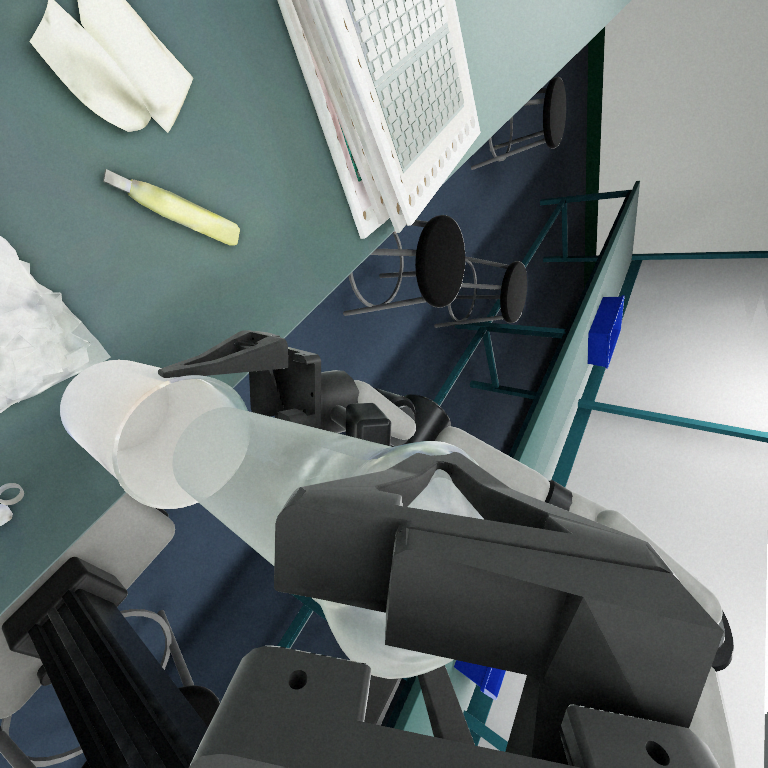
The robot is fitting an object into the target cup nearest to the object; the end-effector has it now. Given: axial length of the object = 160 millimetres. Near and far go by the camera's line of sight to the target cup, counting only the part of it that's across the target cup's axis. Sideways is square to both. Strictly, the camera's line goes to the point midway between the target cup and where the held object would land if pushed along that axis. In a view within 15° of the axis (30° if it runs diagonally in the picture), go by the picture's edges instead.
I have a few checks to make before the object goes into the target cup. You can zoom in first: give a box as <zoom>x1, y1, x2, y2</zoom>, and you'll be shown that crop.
<zoom>10, 210, 330, 530</zoom>
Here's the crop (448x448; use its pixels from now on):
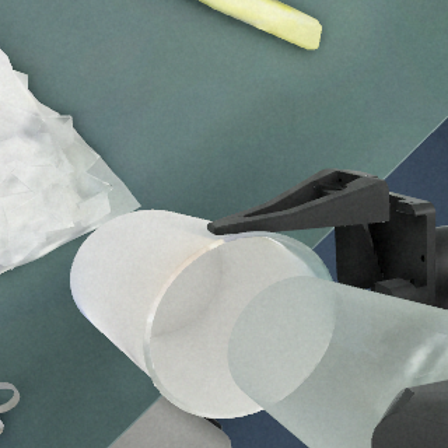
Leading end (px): (293, 338)
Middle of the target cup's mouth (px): (254, 324)
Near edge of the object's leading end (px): (241, 311)
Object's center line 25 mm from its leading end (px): (330, 357)
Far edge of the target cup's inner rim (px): (318, 357)
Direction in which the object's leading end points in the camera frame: [-0.81, -0.18, 0.56]
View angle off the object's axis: 38°
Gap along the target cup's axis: 43.4 mm
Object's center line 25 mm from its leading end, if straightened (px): (329, 356)
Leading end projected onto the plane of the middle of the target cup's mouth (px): (241, 312)
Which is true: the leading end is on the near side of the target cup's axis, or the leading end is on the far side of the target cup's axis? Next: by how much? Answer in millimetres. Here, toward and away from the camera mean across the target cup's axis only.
9.2 mm to the near side
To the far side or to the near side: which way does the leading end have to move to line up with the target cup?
Far side
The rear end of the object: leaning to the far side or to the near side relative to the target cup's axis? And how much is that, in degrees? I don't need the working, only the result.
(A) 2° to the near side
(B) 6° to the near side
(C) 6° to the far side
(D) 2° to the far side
D
